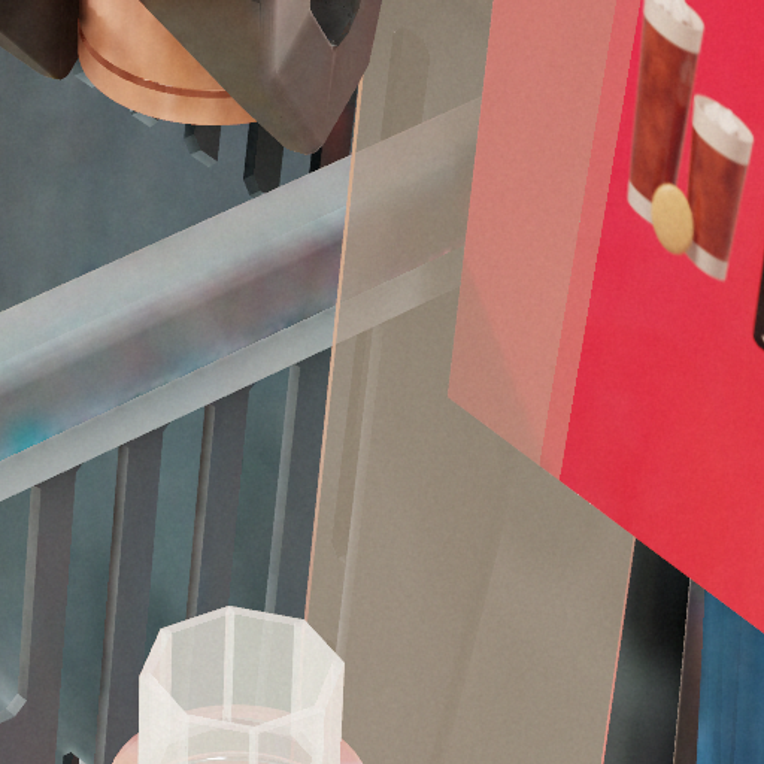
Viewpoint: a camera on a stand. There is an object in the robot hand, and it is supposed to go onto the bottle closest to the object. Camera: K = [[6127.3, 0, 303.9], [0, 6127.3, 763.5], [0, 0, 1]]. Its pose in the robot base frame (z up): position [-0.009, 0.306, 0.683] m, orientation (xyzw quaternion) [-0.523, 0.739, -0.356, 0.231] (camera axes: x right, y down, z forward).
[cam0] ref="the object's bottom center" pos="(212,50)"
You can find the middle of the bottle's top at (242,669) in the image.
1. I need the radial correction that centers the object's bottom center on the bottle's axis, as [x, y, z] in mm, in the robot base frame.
[-6.9, -3.1, 0.0]
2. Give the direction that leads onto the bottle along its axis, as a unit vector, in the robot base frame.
[0.00, 0.00, -1.00]
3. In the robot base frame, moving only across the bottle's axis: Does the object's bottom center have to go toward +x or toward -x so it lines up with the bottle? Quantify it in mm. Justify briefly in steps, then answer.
Move to the right ≈ 5.3 mm, along [-0.35, -0.94, 0.00]
Move away from the viewer ≈ -5.4 mm, along [0.94, -0.35, 0.00]
x: 5.3 × -0.35 + -5.4 × 0.94 = -6.9 mm
Answer: -x, 6.9 mm
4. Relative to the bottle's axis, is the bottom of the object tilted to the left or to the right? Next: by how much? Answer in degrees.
Right, 1°
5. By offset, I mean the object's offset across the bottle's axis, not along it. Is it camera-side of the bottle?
No.
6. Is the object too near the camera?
No
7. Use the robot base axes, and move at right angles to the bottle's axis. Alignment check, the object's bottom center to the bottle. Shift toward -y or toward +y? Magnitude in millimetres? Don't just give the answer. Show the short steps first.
Move to the right ≈ 5.3 mm, along [-0.35, -0.94, 0.00]
Move away from the viewer ≈ -5.4 mm, along [0.94, -0.35, 0.00]
y: 5.3 × -0.94 + -5.4 × -0.35 = -3.1 mm
Answer: -y, 3.1 mm
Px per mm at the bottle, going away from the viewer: 5.3
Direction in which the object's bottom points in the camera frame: [-0.02, 0.77, 0.64]
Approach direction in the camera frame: [-0.03, 0.77, 0.64]
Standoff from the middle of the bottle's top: 83.1 mm
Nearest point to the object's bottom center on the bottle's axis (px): (260,79)
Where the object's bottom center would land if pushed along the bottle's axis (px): (197,639)
